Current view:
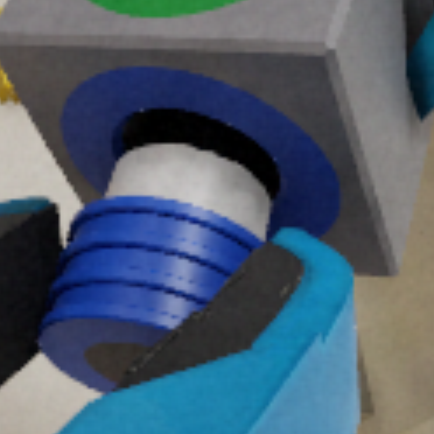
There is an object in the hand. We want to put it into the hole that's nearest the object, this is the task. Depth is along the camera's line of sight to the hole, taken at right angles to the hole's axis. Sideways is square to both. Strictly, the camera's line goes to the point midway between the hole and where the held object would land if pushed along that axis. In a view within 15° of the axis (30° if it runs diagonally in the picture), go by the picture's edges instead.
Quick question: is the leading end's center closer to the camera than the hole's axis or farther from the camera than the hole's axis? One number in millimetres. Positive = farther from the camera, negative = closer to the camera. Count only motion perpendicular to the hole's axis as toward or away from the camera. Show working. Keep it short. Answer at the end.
Leading end at (192, 188), hole at (197, 169)
Gap along the axis ≈ 2.1 mm
Pushed straight in, it lands at (195, 180)
Its miss has a component of 10.7 px farther from the camera
Scale that way ≈ 2.74 px/mm
Offset = 10.7 / 2.74 = 3.9 mm
=> 3.9
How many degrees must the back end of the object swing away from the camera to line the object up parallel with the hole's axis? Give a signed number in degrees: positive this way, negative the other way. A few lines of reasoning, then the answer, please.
Leading end at (192, 188)
30 mm back along its center line: (158, 326)
If it were straight, that would be at (146, 320)
The difference has a component of 1.3 px farther from the camera
At about 2.24 px/mm, that's 1.3 / 2.24 = 0.6 mm
Its back end leans asin(0.6 / 30) = 1° that way, so its leading end points closer to the camera
=> -1
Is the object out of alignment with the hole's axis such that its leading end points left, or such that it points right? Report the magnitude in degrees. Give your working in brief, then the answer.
Leading end at (192, 188)
30 mm back along its center line: (158, 326)
If it were straight, that would be at (146, 320)
The difference has a component of 13.6 px right
At about 5.45 px/mm, that's 13.6 / 5.45 = 2.5 mm
Its back end leans asin(2.5 / 30) = 5° that way, so its leading end points left
=> Left, 5 degrees
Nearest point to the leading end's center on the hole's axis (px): (194, 177)
